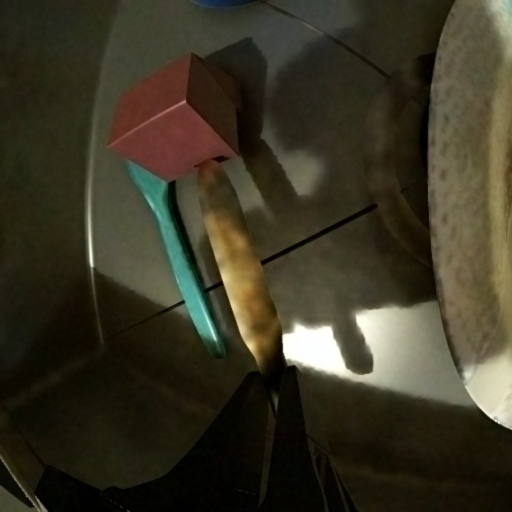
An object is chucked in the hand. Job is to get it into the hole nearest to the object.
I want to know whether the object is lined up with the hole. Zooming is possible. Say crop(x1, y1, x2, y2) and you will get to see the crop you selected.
crop(100, 120, 270, 290)
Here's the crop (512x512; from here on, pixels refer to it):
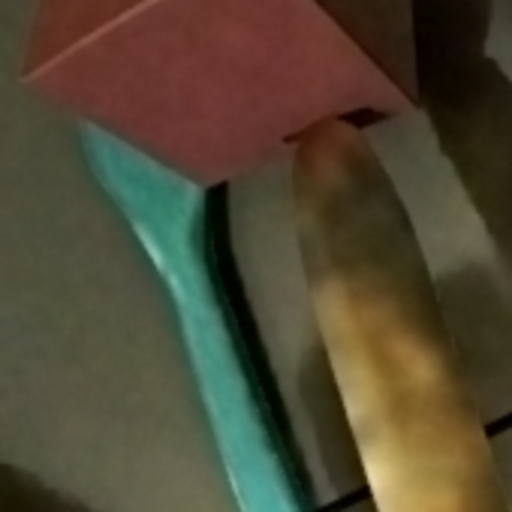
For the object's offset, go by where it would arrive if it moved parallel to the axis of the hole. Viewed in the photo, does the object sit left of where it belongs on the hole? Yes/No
Yes
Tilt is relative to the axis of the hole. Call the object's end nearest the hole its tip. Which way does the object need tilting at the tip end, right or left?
Right
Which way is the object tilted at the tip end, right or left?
Left
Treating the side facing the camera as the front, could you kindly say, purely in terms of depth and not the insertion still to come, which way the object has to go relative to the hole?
Toward the back
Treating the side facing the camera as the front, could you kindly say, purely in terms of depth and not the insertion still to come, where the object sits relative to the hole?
In front of it
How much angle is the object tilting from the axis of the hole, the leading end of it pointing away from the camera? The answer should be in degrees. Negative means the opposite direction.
-6
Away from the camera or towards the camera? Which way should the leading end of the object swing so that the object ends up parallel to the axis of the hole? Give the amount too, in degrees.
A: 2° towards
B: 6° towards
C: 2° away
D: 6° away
D
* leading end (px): (317, 121)
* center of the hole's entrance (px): (326, 125)
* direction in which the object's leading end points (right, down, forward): [-0.31, -0.95, 0.09]
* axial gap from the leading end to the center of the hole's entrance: 1.1 mm
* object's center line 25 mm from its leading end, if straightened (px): (319, 275)
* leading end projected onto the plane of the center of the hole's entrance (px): (317, 115)
